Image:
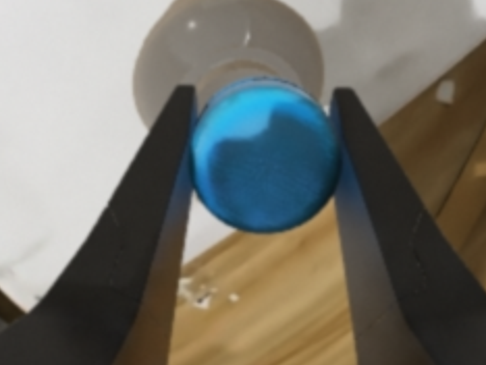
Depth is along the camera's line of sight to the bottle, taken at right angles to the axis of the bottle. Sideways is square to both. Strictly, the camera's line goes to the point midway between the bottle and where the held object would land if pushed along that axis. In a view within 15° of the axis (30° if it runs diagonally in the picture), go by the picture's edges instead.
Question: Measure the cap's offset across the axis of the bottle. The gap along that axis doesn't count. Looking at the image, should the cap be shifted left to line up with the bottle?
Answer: Yes

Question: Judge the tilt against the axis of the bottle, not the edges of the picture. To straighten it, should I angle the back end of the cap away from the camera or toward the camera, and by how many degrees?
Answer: Away from the camera, 10 degrees

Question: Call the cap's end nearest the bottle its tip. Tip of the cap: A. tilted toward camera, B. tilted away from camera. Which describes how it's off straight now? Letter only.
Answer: B

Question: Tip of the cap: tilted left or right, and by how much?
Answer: Right by 4°

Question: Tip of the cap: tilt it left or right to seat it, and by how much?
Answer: Left by 4°

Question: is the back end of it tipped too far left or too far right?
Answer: left

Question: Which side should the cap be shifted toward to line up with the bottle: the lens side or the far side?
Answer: the lens side

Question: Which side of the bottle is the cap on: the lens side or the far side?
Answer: the far side

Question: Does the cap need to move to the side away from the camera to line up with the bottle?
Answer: No
